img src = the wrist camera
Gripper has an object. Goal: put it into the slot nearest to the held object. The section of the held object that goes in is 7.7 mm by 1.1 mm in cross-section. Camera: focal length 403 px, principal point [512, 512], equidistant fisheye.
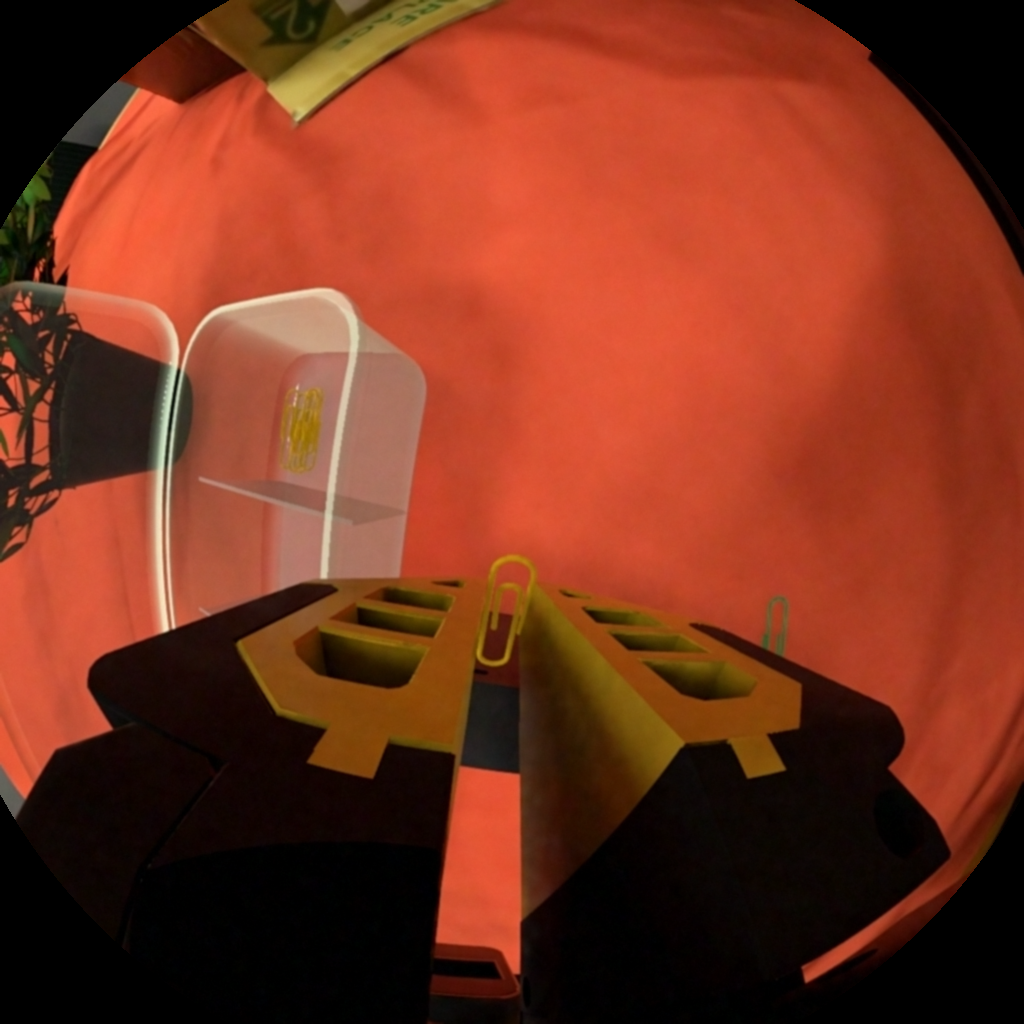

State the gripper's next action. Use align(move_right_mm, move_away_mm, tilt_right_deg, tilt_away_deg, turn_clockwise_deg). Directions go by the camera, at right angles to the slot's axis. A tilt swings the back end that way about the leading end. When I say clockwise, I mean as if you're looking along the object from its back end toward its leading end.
align(-4.7, 0.3, 0, 26, 3)
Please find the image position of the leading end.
[491, 664]
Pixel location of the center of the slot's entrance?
[470, 670]
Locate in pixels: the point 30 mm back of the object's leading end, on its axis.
[508, 574]
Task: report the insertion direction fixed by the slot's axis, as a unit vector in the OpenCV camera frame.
[-0.16, 0.98, 0.12]
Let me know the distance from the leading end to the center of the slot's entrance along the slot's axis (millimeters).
2.6 mm
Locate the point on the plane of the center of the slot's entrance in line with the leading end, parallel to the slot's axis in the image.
[489, 673]
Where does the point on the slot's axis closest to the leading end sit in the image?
[472, 661]
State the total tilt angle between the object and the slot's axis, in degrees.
26°
